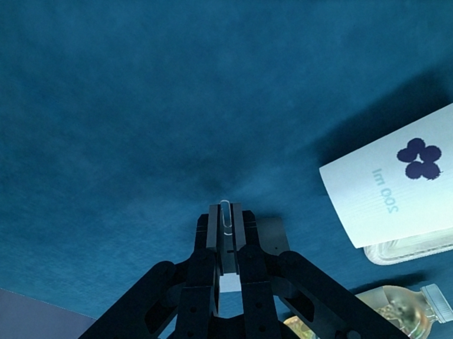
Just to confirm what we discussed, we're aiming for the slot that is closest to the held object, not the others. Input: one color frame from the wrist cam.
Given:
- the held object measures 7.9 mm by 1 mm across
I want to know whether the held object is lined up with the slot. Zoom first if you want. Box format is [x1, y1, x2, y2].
[170, 170, 270, 270]
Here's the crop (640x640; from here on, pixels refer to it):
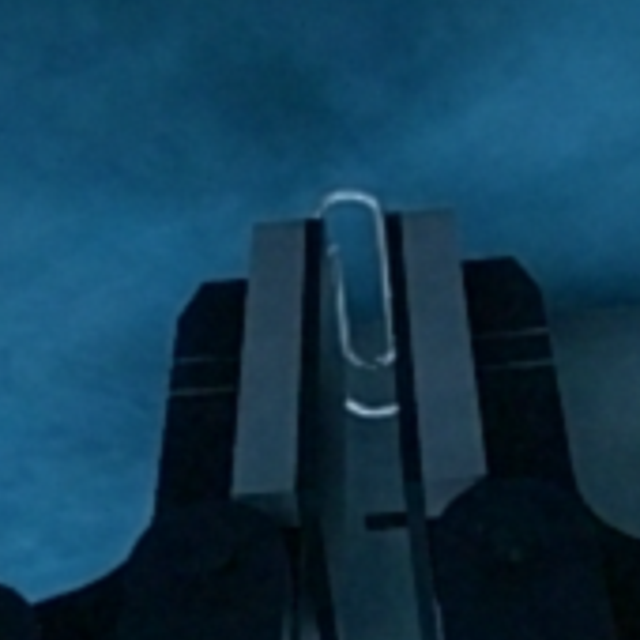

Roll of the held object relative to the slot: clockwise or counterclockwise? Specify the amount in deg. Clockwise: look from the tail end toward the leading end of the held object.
3.4° clockwise

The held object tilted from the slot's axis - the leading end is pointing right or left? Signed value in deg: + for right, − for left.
7.8

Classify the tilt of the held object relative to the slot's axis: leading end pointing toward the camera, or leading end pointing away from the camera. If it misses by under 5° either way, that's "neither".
Toward

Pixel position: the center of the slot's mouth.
[403, 519]

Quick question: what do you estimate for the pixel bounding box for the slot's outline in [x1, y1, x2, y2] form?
[362, 508, 445, 530]

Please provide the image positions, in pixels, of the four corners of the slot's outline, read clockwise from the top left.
[362, 514], [442, 508], [445, 525], [364, 530]

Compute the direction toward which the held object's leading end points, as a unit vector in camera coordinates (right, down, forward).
[0.10, 0.85, 0.51]

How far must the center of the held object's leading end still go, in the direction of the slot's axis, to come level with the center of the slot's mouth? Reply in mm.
21 mm

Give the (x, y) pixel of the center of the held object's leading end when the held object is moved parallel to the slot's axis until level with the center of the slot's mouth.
[372, 521]

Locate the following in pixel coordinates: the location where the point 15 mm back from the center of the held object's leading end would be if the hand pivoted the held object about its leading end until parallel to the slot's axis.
[383, 327]

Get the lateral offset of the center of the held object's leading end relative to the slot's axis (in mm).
3
